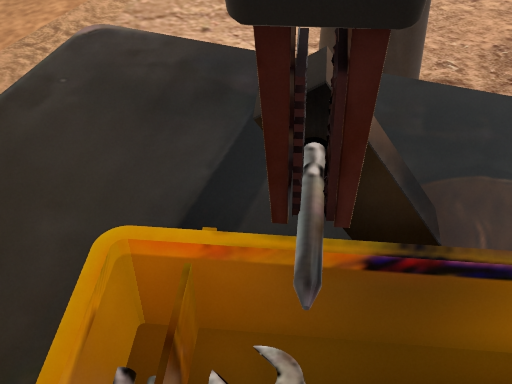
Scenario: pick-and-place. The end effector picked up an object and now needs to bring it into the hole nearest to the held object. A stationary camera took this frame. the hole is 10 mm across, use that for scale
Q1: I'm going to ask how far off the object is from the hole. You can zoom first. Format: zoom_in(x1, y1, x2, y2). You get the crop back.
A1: zoom_in(250, 80, 410, 240)
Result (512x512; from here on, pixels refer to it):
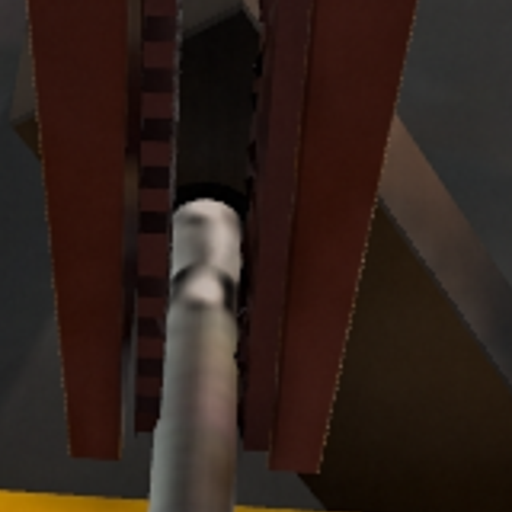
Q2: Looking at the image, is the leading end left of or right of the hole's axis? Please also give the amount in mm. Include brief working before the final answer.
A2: Leading end at (206, 225), hole at (204, 226)
Gap along the axis ≈ 5.2 mm
Pushed straight in, it lands at (207, 188)
Its miss has a component of 1.5 px right
Scale that way ≈ 11.23 px/mm
Offset = 1.5 / 11.23 = 0.1 mm
=> right, 0.1 mm
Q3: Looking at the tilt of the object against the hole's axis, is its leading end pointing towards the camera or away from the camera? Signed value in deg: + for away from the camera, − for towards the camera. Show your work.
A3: Leading end at (206, 225)
30 mm back along its center line: (192, 478)
If it were straight, that would be at (194, 477)
The difference has a component of 1.1 px away from the camera
At about 9.14 px/mm, that's 1.1 / 9.14 = 0.1 mm
Its back end leans asin(0.1 / 30) = 0° that way
=> 0
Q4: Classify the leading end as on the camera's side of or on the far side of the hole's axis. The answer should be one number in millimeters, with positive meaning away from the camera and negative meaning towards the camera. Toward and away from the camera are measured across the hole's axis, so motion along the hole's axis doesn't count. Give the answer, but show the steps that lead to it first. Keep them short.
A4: Leading end at (206, 225), hole at (204, 226)
Gap along the axis ≈ 5.2 mm
Pushed straight in, it lands at (207, 188)
Its miss has a component of 37.1 px towards the camera
Scale that way ≈ 8.78 px/mm
Offset = 37.1 / 8.78 = 4.2 mm
=> -4.2
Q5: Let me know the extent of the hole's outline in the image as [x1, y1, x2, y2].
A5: [149, 182, 260, 268]
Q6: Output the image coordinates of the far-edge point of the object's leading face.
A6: (204, 253)
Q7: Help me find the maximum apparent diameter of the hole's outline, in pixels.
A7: 111 px
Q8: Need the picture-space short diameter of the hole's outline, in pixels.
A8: 86 px
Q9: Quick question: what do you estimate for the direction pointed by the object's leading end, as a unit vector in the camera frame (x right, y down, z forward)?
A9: [0.10, -0.68, 0.72]
